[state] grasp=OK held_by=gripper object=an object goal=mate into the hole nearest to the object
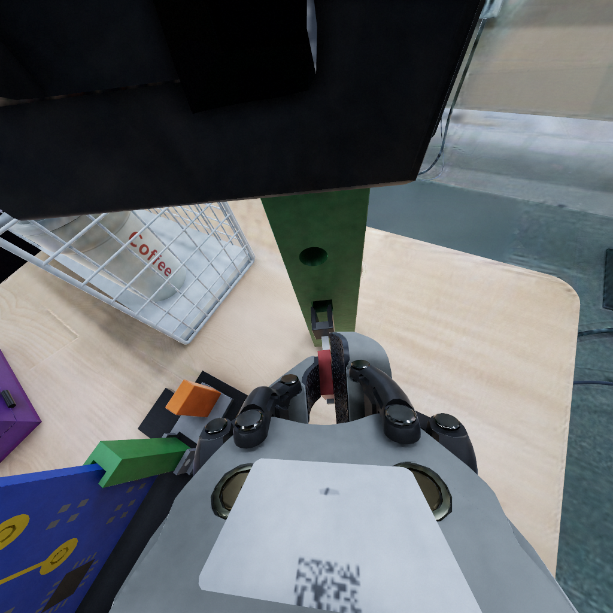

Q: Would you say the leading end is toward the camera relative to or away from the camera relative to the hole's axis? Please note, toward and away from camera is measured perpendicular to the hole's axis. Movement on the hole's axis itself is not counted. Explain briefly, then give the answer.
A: Leading end at (322, 311), hole at (322, 306)
Gap along the axis ≈ 5.9 mm
Pushed straight in, it lands at (321, 304)
Its miss has a component of 2.2 px toward the camera
Scale that way ≈ 0.61 px/mm
Offset = 2.2 / 0.61 = 3.6 mm
Final answer: toward
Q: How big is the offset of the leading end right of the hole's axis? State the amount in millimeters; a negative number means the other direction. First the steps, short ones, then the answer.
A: Leading end at (322, 311), hole at (322, 306)
Gap along the axis ≈ 5.9 mm
Pushed straight in, it lands at (321, 304)
Its miss has a component of 0.4 px left
Scale that way ≈ 1.28 px/mm
Offset = 0.4 / 1.28 = 0.3 mm
Final answer: -0.3
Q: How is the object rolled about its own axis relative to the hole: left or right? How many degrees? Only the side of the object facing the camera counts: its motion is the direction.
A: 3 degrees left
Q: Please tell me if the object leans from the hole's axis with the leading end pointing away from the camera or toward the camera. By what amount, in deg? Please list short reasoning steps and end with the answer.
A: If it were straight, the object would be seen about 63° from end-on
It's seen about 62° from end-on
Its tail end leans 63 - 62 = 1° toward the camera, so its leading end points away from the camera
Final answer: 1 degree away
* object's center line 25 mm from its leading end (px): (324, 342)
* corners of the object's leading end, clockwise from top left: (310, 306), (330, 304), (333, 315), (314, 317)
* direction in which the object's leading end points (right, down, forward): [-0.04, -0.87, 0.49]
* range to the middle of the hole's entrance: 18.1 cm
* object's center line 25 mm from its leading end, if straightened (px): (324, 342)
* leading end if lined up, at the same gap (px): (322, 313)
